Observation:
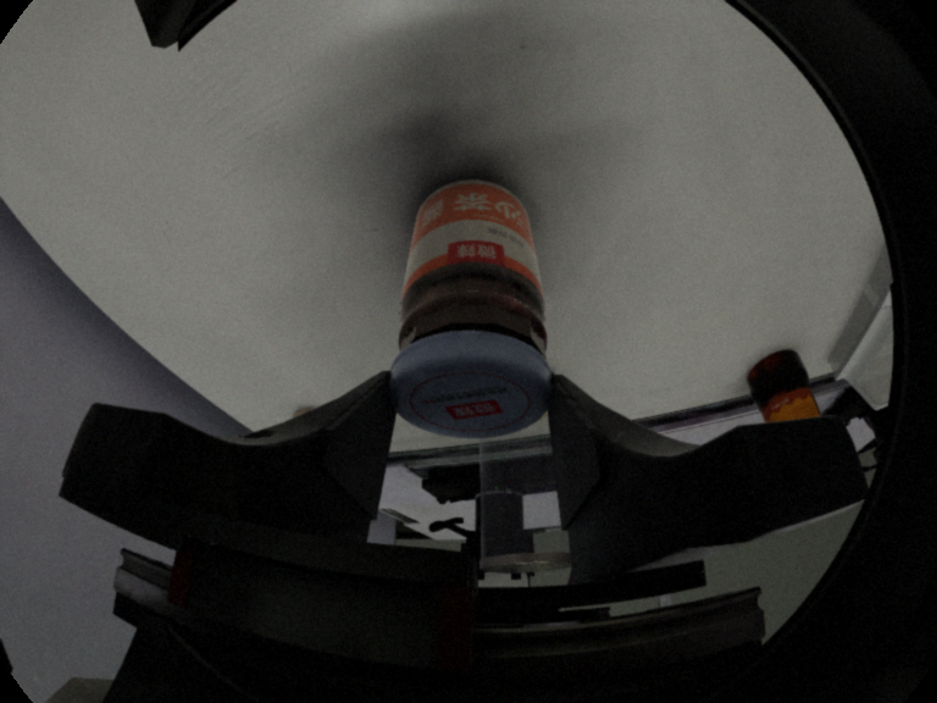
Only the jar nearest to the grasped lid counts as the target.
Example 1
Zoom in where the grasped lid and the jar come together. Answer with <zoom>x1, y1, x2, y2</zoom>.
<zoom>380, 250, 620, 490</zoom>
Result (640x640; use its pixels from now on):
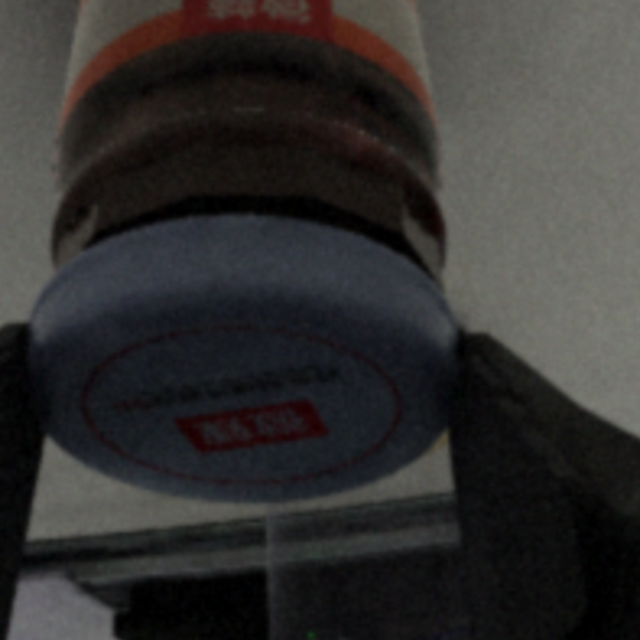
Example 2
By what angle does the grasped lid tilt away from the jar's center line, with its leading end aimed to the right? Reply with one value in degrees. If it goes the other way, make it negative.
0.9
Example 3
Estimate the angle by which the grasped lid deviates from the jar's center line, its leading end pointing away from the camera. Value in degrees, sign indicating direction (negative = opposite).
-0.5
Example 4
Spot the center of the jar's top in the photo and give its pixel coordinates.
[248, 322]
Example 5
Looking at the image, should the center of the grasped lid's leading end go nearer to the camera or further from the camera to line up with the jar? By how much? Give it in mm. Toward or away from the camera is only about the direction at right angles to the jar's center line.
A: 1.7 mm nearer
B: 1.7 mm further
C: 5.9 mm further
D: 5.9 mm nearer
D
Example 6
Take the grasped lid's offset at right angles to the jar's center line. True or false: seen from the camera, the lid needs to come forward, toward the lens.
True
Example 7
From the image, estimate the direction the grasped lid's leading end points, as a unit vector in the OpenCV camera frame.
[0.02, -0.80, 0.60]
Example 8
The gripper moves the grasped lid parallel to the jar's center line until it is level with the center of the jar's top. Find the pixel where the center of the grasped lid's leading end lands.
[242, 344]
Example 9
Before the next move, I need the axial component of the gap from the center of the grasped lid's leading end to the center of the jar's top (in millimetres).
1.0 mm
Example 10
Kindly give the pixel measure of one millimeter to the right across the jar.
7.0
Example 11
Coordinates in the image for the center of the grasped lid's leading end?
[242, 350]
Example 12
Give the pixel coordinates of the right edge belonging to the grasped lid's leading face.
[454, 353]
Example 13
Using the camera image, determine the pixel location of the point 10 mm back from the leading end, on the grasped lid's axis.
[241, 410]
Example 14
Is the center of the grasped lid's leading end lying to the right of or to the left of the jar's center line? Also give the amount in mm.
left, 0.8 mm
